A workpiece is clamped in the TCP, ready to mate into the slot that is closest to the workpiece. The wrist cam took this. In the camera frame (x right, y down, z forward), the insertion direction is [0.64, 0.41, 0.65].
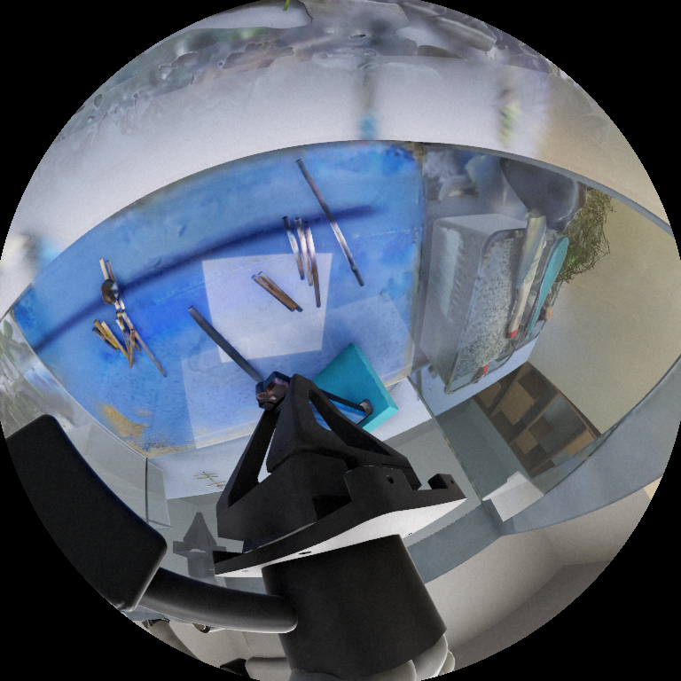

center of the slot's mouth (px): [355, 416]
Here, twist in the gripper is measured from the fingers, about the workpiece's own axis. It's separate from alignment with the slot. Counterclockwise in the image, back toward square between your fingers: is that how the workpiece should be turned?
Yes
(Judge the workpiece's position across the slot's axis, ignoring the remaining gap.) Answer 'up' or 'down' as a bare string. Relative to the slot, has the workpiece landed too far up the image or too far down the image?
down
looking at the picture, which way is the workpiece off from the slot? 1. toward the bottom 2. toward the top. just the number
1
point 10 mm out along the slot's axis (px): [347, 414]
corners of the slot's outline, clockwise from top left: [340, 420], [365, 400], [371, 411], [345, 432]
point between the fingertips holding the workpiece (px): [288, 393]
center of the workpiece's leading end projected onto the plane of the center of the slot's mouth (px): [354, 420]
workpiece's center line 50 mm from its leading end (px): [306, 404]
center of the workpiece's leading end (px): [354, 420]
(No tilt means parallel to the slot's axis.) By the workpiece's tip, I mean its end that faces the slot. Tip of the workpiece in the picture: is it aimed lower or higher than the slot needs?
lower
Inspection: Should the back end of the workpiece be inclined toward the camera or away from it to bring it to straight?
The back end should be inclined 3° toward the camera.
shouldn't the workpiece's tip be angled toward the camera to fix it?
no
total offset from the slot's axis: 0.0034 m
